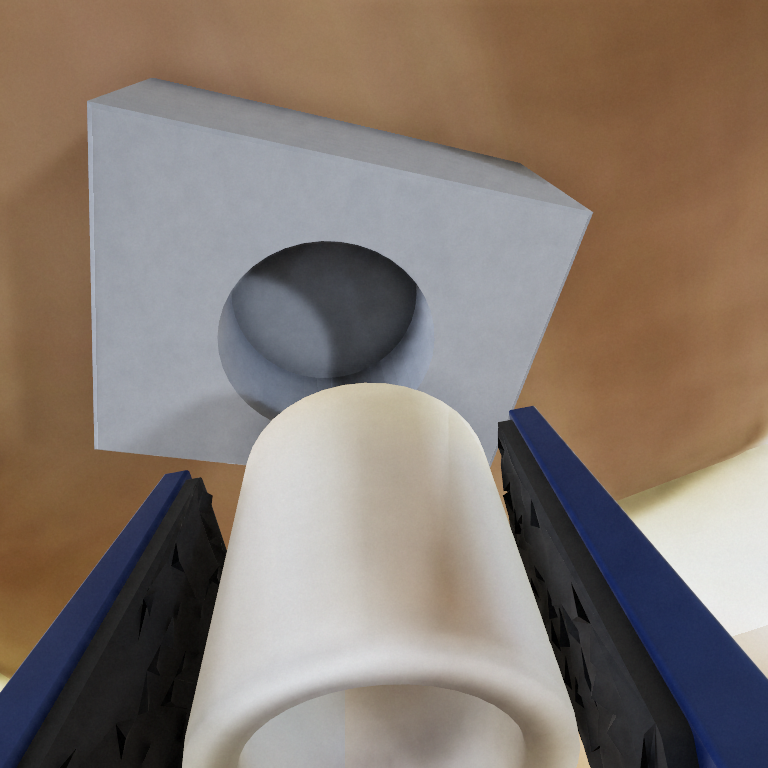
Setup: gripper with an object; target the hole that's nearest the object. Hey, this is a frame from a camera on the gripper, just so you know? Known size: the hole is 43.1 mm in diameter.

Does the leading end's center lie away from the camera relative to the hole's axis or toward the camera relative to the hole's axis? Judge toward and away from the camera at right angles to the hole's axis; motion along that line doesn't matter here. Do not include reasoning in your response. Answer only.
Away

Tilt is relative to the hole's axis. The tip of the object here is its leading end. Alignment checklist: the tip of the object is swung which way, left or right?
right

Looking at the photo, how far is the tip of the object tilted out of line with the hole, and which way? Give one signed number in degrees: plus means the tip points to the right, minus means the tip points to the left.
3°

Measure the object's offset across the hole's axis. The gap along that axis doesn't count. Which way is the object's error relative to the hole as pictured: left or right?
Right

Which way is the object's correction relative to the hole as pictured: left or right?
Left

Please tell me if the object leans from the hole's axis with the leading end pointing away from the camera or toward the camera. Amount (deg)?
1 degree away

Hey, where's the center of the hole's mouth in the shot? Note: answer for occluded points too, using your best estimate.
[328, 346]

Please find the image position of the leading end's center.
[367, 483]

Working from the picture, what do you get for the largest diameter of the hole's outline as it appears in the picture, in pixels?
217

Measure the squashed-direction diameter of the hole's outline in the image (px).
191

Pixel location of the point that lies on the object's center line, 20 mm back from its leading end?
[372, 573]

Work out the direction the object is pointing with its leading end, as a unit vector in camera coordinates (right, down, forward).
[-0.06, -0.51, 0.86]

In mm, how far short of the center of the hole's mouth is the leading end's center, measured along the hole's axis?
26.5 mm

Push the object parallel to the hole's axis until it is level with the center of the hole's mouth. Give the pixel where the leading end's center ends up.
[357, 401]

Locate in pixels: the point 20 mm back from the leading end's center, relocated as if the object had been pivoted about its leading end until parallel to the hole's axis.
[378, 573]

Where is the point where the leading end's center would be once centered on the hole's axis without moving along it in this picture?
[332, 422]
